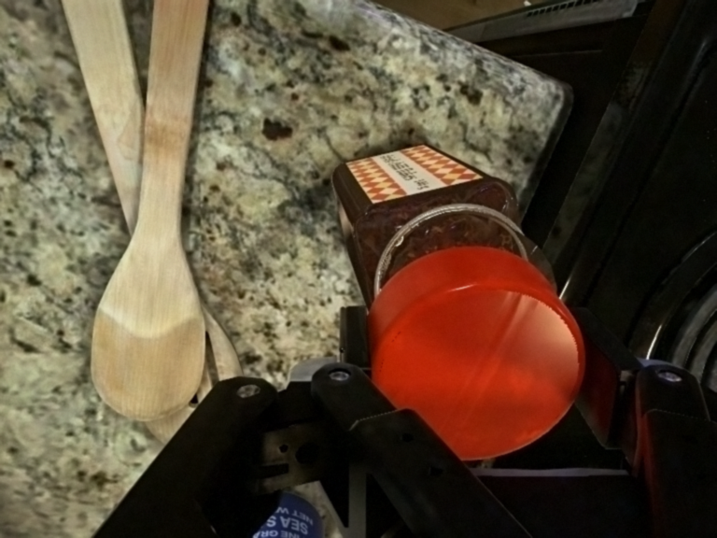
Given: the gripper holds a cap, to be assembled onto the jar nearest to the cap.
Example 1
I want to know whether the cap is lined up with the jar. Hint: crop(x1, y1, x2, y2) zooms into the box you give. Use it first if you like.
crop(270, 70, 660, 460)
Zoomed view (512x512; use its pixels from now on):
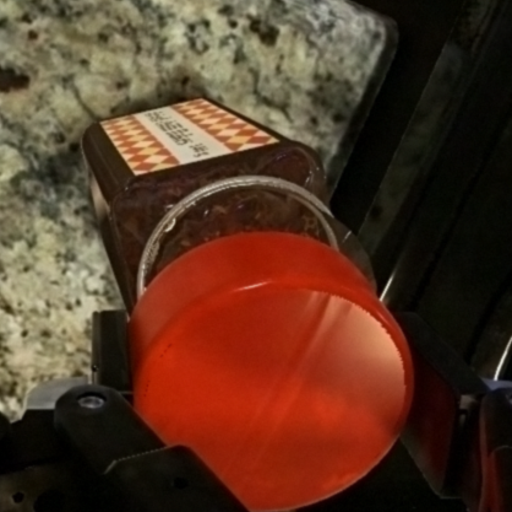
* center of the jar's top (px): (270, 313)
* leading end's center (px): (251, 348)
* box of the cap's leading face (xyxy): [123, 230, 380, 451]
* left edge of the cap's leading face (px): (122, 349)
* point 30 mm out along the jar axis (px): (319, 374)
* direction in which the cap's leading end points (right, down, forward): [-0.03, -0.41, 0.91]
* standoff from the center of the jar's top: 6.3 mm
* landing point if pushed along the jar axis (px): (243, 336)
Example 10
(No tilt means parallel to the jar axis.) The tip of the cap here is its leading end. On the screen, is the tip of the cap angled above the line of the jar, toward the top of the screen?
Yes
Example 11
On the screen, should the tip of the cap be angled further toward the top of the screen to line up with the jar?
No
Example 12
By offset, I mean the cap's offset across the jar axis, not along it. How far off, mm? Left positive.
5.9 mm
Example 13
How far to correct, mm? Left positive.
-5.9 mm
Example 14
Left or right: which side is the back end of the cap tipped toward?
Left
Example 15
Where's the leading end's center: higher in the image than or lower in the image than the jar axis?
lower
